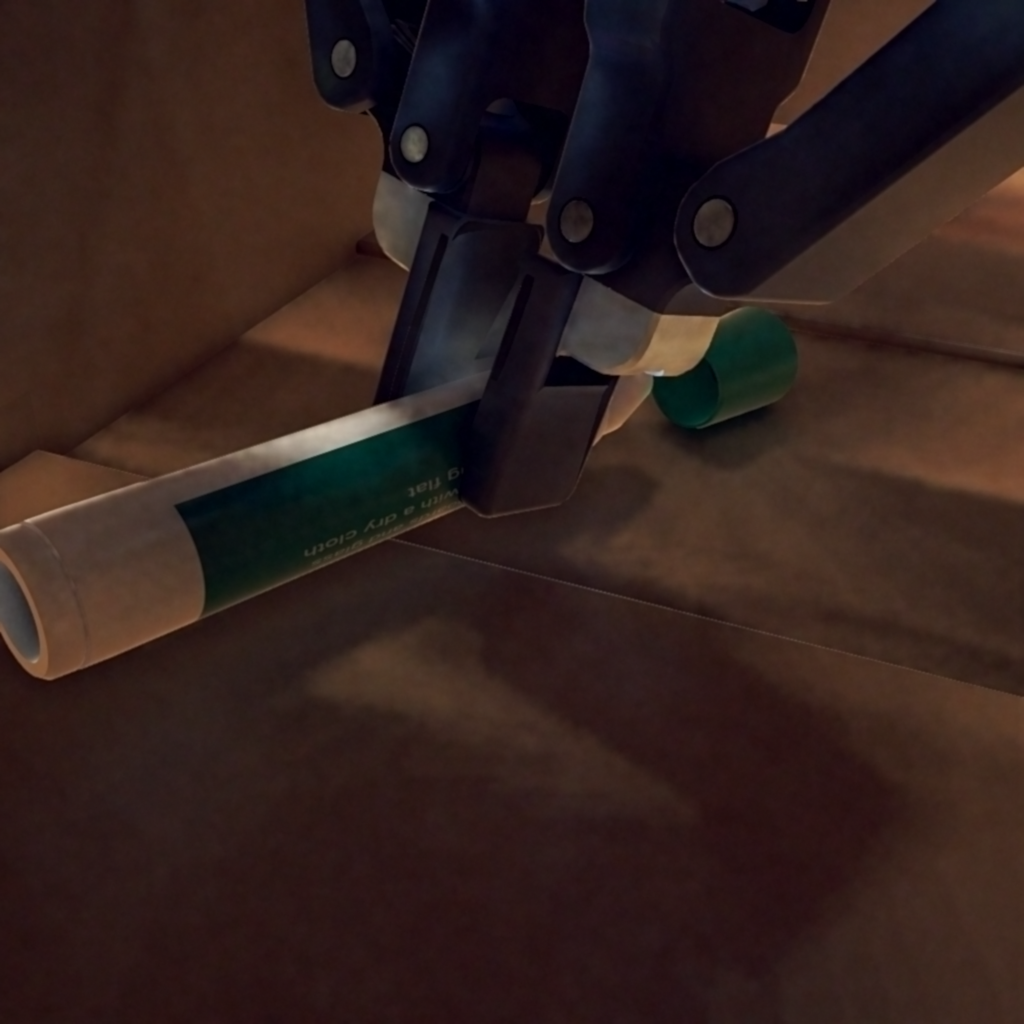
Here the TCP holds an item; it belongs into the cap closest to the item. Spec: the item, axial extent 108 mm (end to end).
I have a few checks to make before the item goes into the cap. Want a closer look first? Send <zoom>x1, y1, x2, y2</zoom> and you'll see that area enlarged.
<zoom>580, 250, 790, 460</zoom>
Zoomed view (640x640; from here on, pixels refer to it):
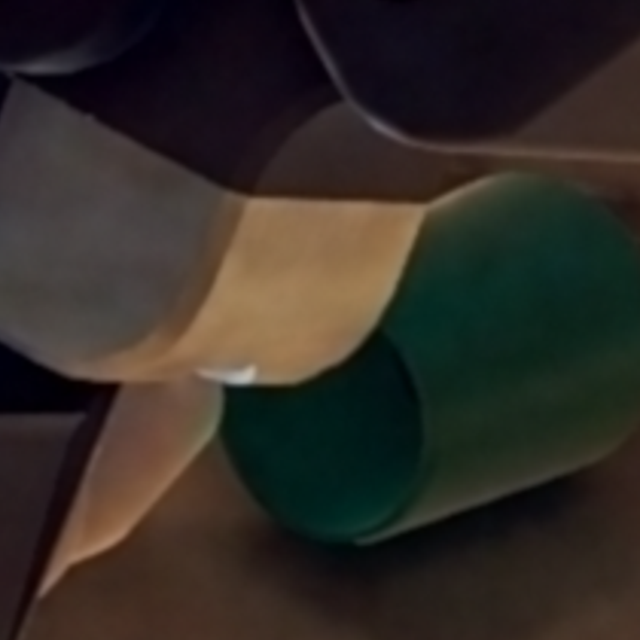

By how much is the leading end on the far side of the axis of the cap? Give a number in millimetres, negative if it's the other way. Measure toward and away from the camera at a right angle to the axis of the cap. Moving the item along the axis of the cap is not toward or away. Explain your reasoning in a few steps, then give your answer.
Leading end at (166, 385), cap at (319, 414)
Gap along the axis ≈ 11.4 mm
Pushed straight in, it lands at (287, 337)
Its miss has a component of 0.3 px further from the camera
Scale that way ≈ 13.34 px/mm
Offset = 0.3 / 13.34 = 0.0 mm
Final answer: 0.0

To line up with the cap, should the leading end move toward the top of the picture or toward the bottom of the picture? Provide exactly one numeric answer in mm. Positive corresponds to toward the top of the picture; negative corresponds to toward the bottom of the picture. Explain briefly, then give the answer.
Leading end at (166, 385), cap at (319, 414)
Gap along the axis ≈ 11.4 mm
Pushed straight in, it lands at (287, 337)
Its miss has a component of 83.5 px toward the top of the picture
Scale that way ≈ 16.99 px/mm
Offset = 83.5 / 16.99 = 4.9 mm
Final answer: -4.9
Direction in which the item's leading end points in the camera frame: [0.70, -0.32, 0.64]
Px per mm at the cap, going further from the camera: 13.3
